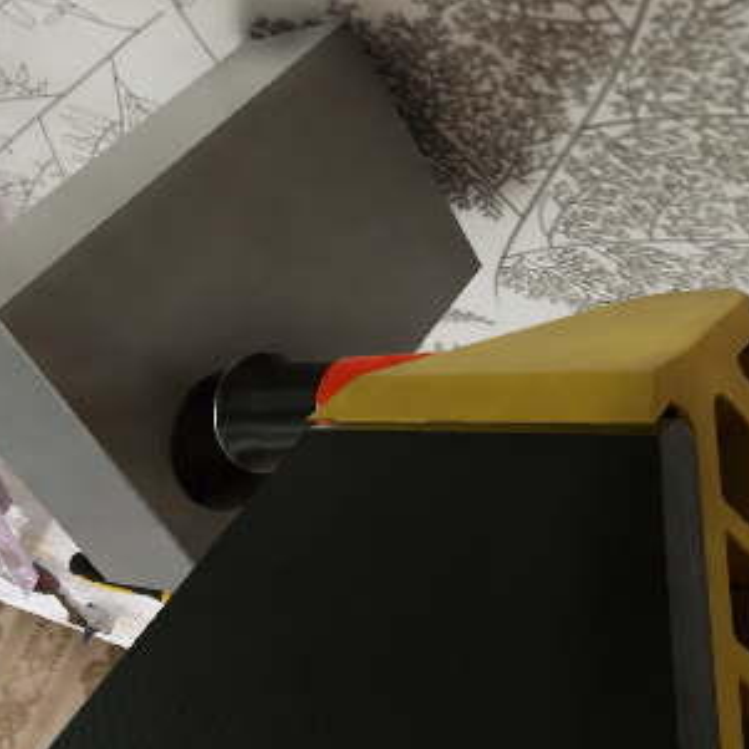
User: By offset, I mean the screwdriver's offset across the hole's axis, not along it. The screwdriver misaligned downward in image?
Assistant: No

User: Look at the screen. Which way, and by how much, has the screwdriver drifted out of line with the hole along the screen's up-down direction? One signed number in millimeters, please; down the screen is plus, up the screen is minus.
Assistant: -3.8 mm

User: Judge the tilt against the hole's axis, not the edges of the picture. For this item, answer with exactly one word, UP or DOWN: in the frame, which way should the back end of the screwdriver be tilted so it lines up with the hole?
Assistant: DOWN

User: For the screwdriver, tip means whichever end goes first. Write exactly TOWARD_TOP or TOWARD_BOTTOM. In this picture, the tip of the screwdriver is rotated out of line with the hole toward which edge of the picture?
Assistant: TOWARD_BOTTOM

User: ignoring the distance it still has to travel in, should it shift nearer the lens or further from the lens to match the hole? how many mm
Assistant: further from the lens, 3.1 mm

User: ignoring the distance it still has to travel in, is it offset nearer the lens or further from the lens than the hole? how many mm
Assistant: nearer the lens, 3.1 mm
